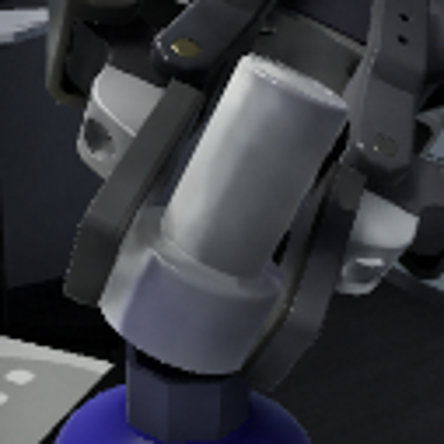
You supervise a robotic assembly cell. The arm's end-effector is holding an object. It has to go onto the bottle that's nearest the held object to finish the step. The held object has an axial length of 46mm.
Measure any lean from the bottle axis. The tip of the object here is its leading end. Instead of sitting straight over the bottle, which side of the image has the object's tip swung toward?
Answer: Left

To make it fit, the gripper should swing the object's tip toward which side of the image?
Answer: Right

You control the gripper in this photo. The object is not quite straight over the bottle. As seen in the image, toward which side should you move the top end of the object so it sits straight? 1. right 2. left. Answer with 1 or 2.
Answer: 2

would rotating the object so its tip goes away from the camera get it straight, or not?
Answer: no

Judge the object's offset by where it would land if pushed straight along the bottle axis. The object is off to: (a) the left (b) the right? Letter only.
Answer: a

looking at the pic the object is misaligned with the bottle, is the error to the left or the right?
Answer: to the left

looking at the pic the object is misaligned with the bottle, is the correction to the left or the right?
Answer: to the right
